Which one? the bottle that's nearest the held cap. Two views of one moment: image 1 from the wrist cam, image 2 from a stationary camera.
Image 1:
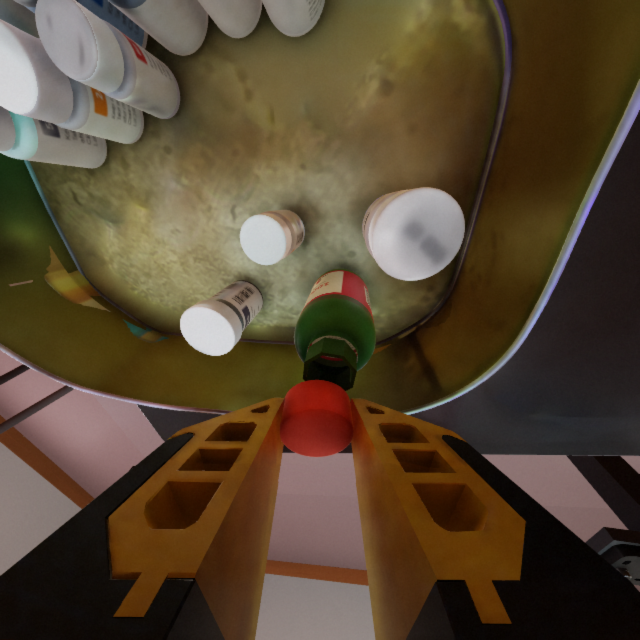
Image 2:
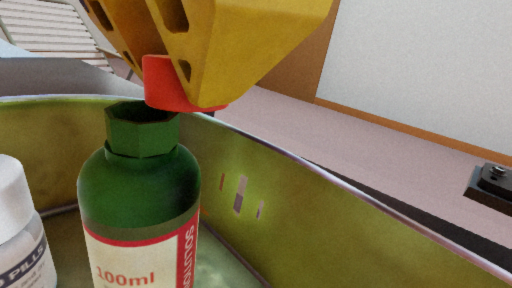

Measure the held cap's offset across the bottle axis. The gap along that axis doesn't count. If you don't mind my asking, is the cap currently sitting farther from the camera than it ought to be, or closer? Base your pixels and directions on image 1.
farther
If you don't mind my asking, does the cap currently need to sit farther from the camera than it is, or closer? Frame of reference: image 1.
closer
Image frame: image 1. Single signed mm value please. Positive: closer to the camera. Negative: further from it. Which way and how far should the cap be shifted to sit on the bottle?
14
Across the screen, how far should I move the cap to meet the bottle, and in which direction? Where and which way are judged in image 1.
3 mm to the right
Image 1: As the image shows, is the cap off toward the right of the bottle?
No
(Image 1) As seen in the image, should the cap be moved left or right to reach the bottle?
Right
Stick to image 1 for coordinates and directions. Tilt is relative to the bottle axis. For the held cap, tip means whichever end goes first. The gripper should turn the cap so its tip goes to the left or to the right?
So the tip goes to the right.
